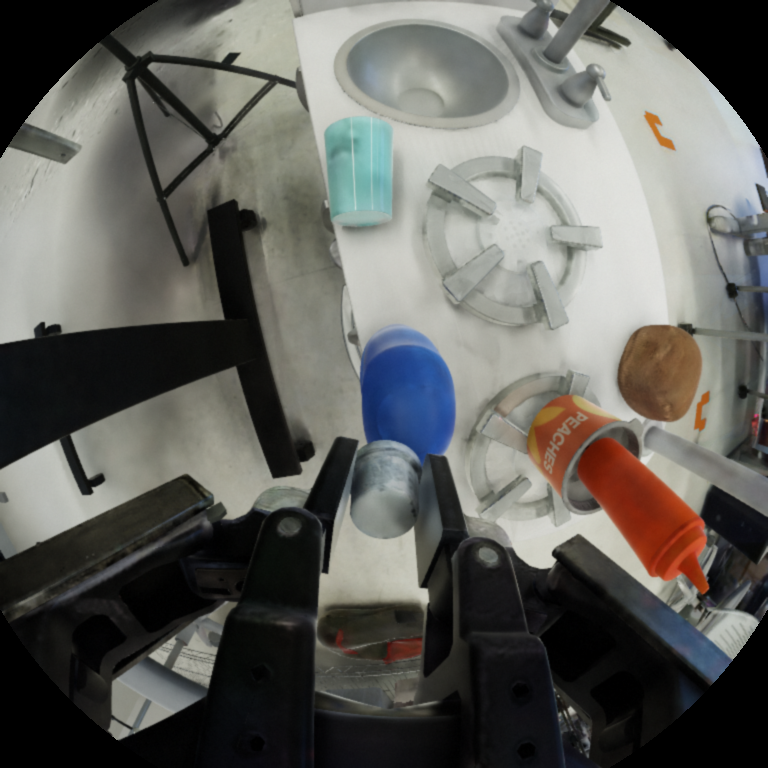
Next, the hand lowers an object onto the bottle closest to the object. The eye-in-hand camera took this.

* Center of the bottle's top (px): [413, 435]
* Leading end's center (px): [385, 472]
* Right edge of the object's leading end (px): [421, 467]
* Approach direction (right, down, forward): [-0.01, -0.20, 0.98]
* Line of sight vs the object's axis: 30 degrees
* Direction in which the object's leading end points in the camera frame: [0.02, -0.23, 0.97]
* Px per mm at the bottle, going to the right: 2.7
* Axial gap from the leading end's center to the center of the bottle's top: 9.9 mm
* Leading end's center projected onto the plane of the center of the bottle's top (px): [384, 460]

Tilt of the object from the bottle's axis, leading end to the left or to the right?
Right

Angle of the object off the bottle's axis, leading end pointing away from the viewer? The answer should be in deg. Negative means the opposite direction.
-2

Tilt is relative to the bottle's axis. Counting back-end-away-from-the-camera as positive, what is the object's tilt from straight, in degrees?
2 degrees

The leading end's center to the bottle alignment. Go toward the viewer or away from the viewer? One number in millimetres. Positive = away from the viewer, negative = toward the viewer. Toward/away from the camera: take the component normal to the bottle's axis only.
-8.3

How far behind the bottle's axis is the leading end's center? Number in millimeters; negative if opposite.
8.3

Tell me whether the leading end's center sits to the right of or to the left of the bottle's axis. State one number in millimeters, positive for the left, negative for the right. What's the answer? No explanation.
11.9
